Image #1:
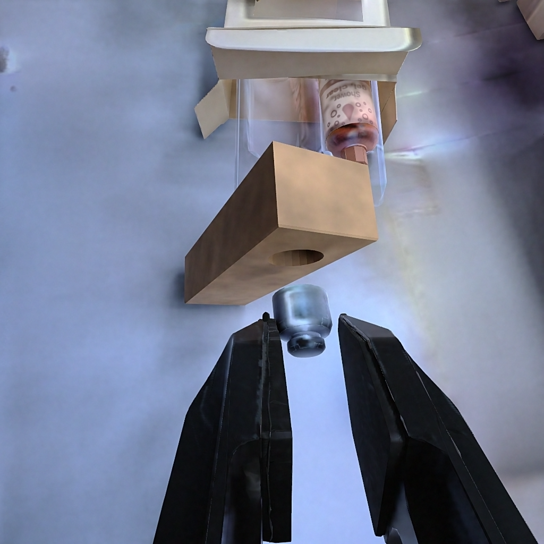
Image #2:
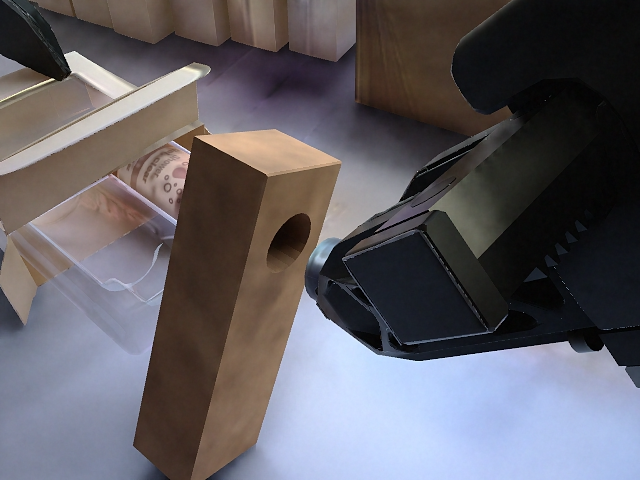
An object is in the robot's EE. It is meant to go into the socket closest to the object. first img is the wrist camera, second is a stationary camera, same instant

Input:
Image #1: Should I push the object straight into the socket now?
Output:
No. Tilt the object's rear end 3 degrees left and 17 degrees away from the camera, pivoting on its leading end. Move the object 0.0023 m toward the camera. Then slide it straight in.
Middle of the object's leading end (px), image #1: x=299, y=297
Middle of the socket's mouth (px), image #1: x=295, y=258
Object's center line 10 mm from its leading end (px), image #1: x=303, y=326
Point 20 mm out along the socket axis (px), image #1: x=300, y=321
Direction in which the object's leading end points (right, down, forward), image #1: [-0.07, -0.84, 0.53]
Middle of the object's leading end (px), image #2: x=326, y=269
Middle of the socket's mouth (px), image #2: x=289, y=243
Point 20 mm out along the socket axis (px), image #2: x=350, y=278
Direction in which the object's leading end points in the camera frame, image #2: [-0.76, -0.21, 0.62]
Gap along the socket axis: 0.0121 m
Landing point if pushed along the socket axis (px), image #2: x=291, y=248
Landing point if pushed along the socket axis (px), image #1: x=296, y=260
